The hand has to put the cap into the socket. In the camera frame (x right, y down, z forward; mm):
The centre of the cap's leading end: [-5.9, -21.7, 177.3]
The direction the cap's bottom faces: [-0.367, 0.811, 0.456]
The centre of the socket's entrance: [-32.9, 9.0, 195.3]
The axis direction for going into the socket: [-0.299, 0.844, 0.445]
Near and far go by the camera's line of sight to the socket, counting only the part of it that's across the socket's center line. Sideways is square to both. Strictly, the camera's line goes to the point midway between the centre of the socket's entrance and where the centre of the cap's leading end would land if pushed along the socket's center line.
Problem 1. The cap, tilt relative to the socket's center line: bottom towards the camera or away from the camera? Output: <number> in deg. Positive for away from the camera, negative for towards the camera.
1
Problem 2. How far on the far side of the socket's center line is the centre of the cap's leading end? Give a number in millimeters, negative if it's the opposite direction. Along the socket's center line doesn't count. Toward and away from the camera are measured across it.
-1.1
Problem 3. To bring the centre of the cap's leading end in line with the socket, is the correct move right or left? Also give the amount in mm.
Left, 15.2 mm
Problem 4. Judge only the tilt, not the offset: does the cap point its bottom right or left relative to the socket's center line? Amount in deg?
Left, 4°
